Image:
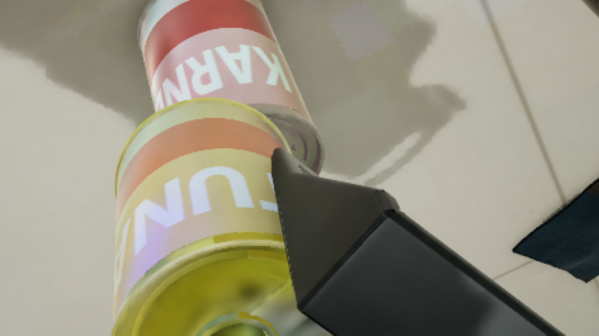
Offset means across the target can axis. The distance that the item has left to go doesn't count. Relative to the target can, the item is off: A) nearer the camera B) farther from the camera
A

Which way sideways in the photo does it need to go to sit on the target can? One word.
right

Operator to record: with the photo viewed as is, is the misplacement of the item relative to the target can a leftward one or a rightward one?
Leftward

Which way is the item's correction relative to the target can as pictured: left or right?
Right

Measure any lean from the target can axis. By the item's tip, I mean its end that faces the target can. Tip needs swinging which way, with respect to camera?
Toward the camera.

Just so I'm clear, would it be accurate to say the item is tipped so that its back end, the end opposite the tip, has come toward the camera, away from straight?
Yes

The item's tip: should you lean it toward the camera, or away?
toward
